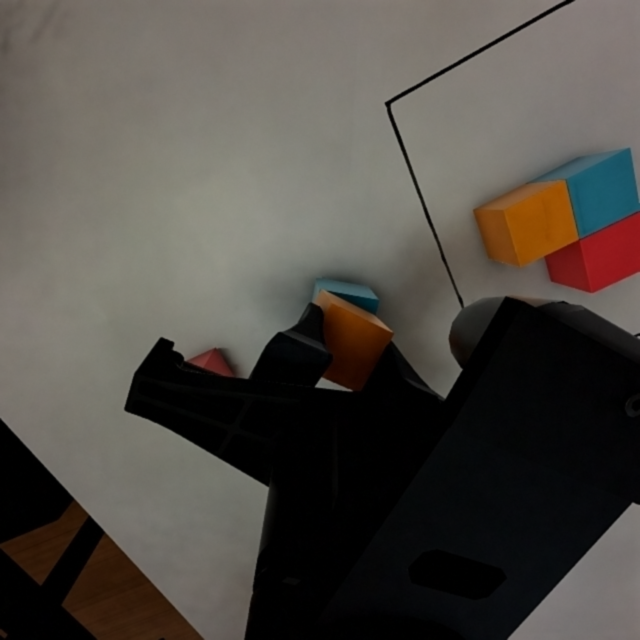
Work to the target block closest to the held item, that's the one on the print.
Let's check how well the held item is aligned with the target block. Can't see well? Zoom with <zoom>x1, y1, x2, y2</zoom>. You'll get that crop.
<zoom>250, 220, 420, 390</zoom>
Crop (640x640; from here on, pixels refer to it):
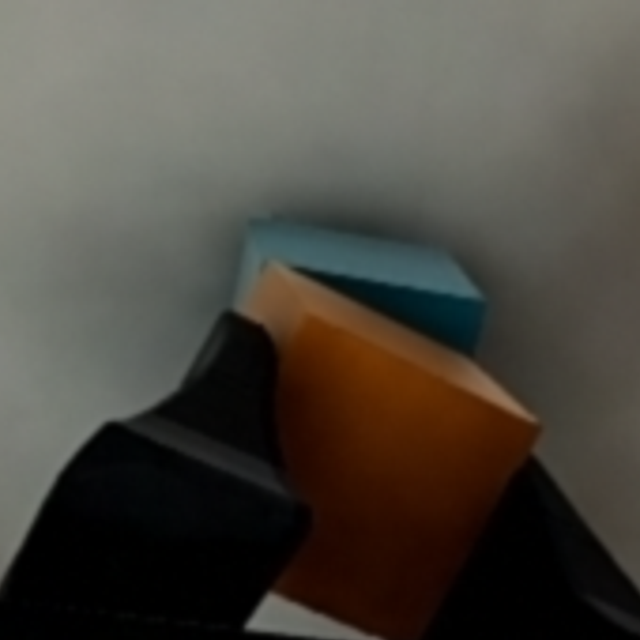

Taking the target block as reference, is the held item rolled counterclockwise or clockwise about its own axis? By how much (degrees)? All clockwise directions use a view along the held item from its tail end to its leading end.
clockwise, 17°

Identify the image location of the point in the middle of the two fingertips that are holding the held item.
[352, 409]

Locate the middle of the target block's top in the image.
[352, 390]

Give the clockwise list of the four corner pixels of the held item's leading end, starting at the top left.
[268, 257], [470, 358], [361, 550], [162, 460]

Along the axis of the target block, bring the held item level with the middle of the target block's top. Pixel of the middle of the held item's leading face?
[315, 403]

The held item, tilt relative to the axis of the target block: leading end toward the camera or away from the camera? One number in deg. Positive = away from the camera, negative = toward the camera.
1

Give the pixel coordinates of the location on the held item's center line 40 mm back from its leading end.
[362, 490]

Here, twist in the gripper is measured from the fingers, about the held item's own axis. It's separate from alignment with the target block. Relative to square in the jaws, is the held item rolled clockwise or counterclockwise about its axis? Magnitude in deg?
clockwise, 1°

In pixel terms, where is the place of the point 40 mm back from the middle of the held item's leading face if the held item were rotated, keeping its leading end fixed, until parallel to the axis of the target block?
[344, 502]

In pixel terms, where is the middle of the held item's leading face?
[316, 409]

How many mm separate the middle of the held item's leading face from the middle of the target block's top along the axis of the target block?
3 mm

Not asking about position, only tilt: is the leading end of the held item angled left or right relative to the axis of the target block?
left

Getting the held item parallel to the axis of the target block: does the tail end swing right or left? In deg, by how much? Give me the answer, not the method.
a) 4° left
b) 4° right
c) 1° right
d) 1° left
a
